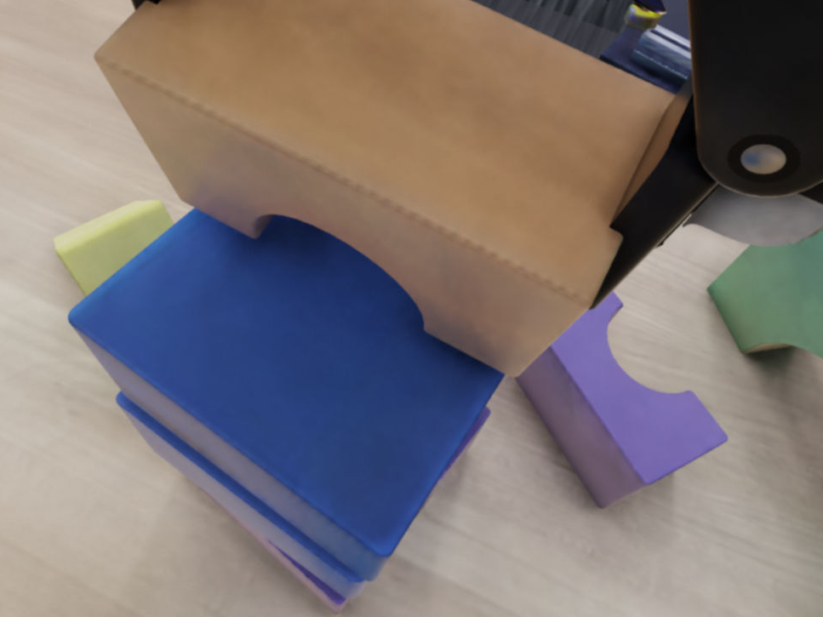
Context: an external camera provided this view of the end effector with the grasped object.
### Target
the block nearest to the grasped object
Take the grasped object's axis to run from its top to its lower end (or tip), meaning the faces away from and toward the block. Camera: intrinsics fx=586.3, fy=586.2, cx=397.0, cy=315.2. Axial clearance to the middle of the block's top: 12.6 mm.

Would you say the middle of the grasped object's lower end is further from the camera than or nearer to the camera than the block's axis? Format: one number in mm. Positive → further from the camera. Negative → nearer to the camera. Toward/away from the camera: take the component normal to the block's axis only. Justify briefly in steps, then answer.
Lower end at [387, 212], block at [336, 291]
Gap along the axis ≈ 12.6 mm
Pushed straight on, it lands at [381, 250]
Its miss has a component of 45.5 px further from the camera
Scale that way ≈ 3.83 px/mm
Offset = 45.5 / 3.83 = 11.9 mm
=> 11.9

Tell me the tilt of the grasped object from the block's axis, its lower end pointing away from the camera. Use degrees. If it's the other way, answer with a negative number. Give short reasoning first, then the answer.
If it were straight, the grasped object would be seen about 41° from end-on
It's seen about 30° from end-on
Its top leans 41 - 30 = 11° nearer to the camera, so its lower end points further from the camera
=> 11

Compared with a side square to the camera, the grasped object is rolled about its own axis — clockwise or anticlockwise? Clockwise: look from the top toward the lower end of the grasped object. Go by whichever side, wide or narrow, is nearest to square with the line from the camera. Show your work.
Across its lower end, its midline runs from [232, 133] to [555, 299]
Square to the camera, that would run from [200, 204] to [570, 220]
So it's rolled about 28° clockwise
=> Clockwise

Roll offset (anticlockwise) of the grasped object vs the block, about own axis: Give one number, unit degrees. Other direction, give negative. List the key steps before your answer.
Across its lower end, its midline runs from [232, 133] to [555, 299]
Matched to the block, that would run from [242, 122] to [547, 313]
So it's rolled about 5° anticlockwise
=> 5

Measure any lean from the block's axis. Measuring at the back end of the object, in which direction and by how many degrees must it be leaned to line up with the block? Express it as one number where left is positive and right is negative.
-4°

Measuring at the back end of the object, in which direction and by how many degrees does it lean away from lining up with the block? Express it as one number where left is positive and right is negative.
+4°

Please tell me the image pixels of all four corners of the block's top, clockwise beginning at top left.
[54, 317], [302, 112], [574, 269], [387, 564]

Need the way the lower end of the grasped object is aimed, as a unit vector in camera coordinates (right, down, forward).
[-0.04, 0.34, 0.94]
